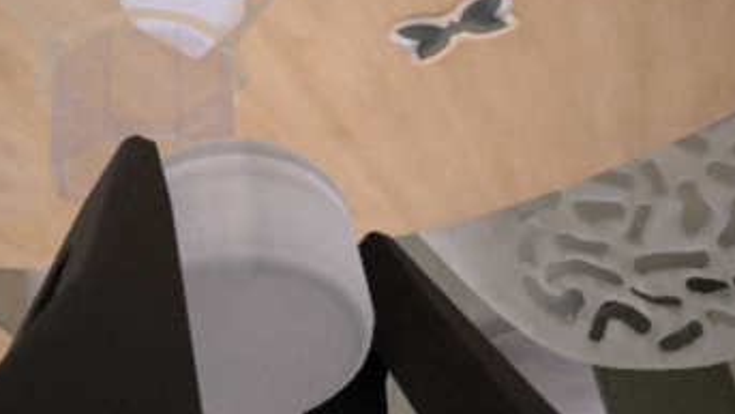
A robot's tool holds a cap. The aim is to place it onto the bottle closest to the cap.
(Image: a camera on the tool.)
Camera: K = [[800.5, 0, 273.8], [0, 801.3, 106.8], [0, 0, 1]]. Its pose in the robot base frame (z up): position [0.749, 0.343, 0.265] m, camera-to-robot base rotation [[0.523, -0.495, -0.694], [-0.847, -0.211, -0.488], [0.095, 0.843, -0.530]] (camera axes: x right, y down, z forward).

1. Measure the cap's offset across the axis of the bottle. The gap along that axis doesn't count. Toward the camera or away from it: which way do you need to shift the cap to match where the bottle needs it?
Away
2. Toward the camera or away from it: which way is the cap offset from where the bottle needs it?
Toward
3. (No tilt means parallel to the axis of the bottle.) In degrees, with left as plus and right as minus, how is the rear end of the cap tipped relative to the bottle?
+2°
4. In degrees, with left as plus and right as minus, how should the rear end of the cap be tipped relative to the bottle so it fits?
-2°
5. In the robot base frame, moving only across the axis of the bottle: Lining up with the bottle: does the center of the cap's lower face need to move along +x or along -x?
-x
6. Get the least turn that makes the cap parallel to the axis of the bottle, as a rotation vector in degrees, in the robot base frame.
[12, -19, 0]
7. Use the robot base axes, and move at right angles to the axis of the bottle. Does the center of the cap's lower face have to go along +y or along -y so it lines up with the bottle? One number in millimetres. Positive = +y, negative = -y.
+9.4
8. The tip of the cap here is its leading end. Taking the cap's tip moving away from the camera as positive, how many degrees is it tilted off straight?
22°
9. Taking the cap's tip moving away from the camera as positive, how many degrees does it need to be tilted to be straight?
-22°
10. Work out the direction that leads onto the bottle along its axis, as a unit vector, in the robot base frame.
[0.00, 0.00, -1.00]
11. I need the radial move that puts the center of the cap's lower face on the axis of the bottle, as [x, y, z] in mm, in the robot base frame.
[-6.2, 9.4, 0.0]
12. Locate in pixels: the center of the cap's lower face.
(229, 222)
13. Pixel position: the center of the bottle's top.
(146, 176)
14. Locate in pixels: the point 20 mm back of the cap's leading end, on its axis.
(235, 343)
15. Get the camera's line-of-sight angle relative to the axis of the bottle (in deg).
62°
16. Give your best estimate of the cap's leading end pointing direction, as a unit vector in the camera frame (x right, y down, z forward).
[-0.08, -0.58, 0.81]
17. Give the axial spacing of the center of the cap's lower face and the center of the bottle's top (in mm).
8.2 mm
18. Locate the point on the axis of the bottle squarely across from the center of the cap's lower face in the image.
(146, 230)
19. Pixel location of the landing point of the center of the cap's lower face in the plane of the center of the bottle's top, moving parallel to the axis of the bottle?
(225, 169)
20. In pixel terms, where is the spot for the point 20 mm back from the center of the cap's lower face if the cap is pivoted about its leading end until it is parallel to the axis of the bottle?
(240, 372)
